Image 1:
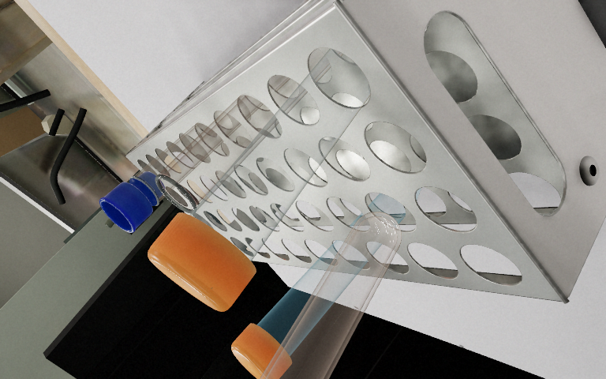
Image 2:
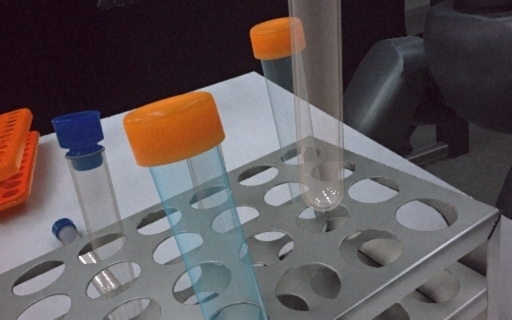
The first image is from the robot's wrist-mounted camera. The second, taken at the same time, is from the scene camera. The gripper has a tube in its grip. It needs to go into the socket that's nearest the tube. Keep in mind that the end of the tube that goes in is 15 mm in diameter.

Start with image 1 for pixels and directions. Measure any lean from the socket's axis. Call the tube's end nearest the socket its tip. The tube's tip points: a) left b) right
a
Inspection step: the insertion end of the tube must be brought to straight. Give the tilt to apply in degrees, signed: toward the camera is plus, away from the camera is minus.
8°
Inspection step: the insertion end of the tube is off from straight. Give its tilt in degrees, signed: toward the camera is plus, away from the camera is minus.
-8°
